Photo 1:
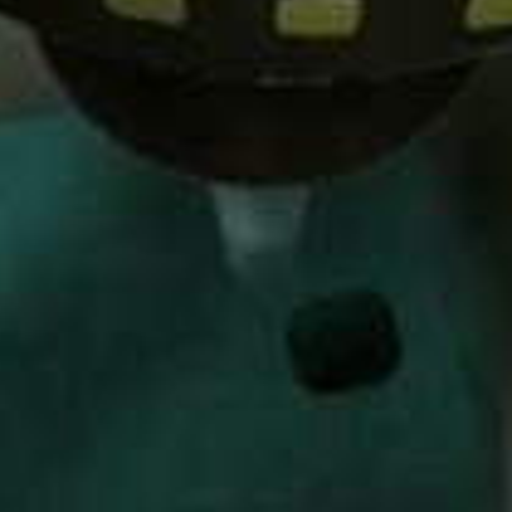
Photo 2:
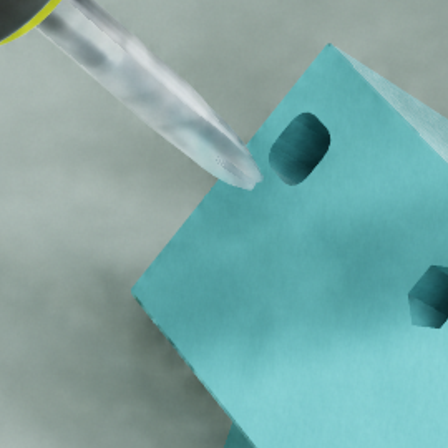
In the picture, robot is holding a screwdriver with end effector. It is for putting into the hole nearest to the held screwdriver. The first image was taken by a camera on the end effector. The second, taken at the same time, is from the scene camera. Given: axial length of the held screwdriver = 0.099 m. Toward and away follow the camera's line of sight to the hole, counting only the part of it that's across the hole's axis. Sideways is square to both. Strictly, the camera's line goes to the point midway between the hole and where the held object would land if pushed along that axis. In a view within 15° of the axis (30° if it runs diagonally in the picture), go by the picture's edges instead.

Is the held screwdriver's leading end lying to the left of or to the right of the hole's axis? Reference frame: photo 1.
left
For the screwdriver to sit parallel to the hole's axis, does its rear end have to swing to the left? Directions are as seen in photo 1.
yes
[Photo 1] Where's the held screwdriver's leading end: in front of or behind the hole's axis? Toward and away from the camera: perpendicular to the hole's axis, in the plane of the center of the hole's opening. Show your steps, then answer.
Photo 1: leading end at (258, 263), hole at (343, 341)
Photo 2: leading end at (254, 179), hole at (299, 148)
Let g be the gap along the axis, d the offset away from photo 1's camera, and s the offset to the right in photo 1
s ≈ -3.4 mm
In photo 1 it looks 7.2 mm out along the axis: 0.42 g + 0.91 d + 0.03 s = 7.2
In photo 2 it looks 2.4 mm out along the axis: 0.74 g + 0.04 d + 0.68 s = 2.4
Solving: g = 6.1 mm, d = 5.2 mm
Final answer: behind
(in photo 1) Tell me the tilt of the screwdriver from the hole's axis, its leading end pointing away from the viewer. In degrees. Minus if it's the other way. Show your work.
Leading end at (258, 263)
30 mm back along its center line: (260, 76)
If it were straight, that would be at (164, 34)
The difference has a component of 65.1 px toward the viewer
At about 14.44 px/mm, that's 65.1 / 14.44 = 4.5 mm
Its rear end leans asin(4.5 / 30) = 9° that way, so its leading end points away from the viewer
Final answer: 9
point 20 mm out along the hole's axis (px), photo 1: (296, 216)
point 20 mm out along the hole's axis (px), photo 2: (179, 76)
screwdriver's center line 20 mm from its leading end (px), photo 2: (135, 74)
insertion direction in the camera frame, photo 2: [0.60, 0.36, 0.72]
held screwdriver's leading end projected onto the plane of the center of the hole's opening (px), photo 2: (290, 200)
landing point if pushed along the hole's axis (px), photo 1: (273, 299)
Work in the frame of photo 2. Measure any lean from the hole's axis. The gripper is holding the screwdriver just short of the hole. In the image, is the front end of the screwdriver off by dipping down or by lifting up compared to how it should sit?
down
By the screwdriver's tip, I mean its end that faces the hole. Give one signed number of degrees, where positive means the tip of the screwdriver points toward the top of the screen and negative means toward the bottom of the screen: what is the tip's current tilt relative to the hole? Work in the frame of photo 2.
-9
